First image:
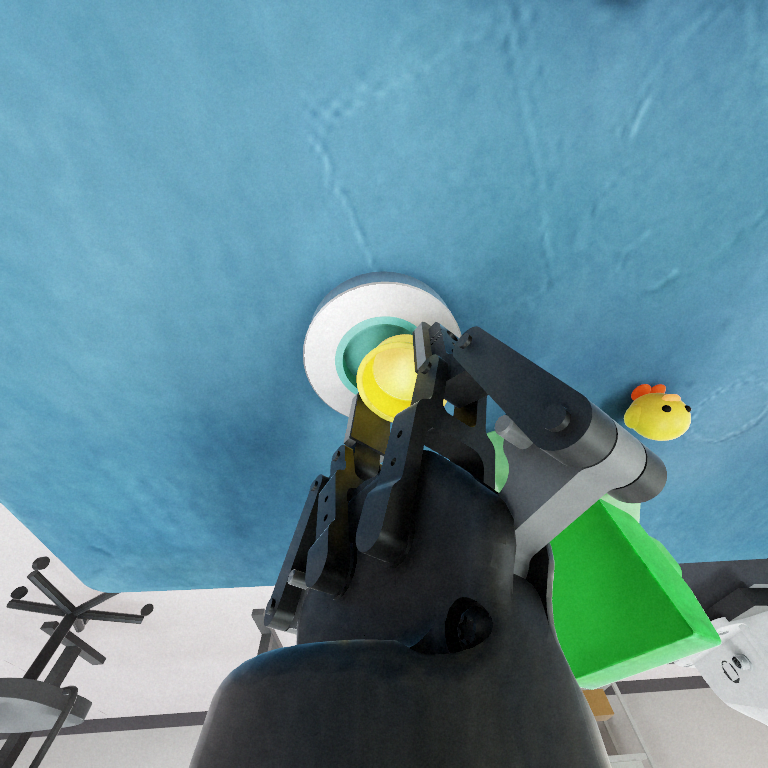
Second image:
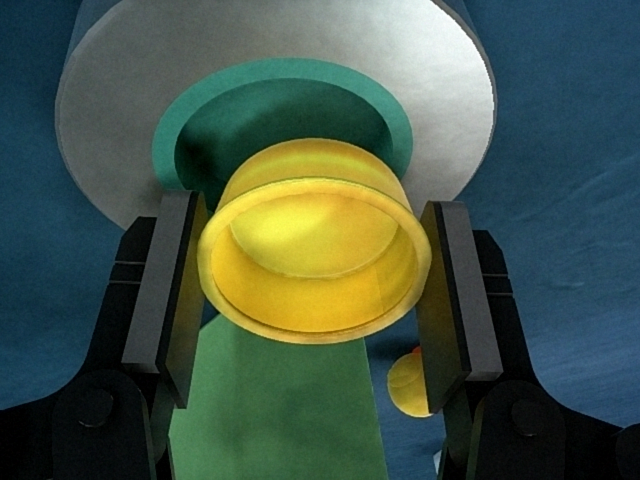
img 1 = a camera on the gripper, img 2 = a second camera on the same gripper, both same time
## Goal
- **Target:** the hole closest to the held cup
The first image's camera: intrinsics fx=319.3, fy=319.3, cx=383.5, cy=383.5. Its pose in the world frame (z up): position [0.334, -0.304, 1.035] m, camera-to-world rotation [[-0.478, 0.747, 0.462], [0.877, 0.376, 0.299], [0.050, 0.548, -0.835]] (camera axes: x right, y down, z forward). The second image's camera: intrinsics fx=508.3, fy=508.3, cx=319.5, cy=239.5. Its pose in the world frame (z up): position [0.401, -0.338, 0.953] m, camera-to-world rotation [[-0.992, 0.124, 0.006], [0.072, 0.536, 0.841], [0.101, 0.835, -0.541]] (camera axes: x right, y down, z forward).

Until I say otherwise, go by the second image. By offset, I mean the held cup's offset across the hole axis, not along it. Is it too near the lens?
No
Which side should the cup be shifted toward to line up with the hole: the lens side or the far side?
the lens side
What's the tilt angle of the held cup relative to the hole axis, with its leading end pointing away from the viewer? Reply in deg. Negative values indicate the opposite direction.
14
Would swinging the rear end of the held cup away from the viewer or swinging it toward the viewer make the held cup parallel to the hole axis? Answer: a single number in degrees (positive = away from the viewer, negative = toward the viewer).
14
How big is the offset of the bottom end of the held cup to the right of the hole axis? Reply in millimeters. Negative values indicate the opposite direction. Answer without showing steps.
5.1
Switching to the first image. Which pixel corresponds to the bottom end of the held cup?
(407, 369)
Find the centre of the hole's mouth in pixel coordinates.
(384, 362)
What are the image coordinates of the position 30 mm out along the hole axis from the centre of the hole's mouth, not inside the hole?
(387, 393)
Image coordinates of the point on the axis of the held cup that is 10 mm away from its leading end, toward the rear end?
(404, 378)
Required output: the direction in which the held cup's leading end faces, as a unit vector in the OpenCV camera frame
[0.20, -0.49, 0.85]
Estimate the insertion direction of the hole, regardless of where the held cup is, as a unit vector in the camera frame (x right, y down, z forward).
[-0.05, -0.55, 0.84]
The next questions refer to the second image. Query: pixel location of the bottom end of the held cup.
(314, 215)
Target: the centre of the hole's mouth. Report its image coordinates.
(285, 165)
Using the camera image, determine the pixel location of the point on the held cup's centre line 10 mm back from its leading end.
(314, 245)
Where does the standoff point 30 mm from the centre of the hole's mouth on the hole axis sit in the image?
(296, 290)
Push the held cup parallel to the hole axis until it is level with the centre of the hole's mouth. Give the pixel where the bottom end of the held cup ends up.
(311, 196)
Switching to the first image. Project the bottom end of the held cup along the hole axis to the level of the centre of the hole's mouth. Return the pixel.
(406, 364)
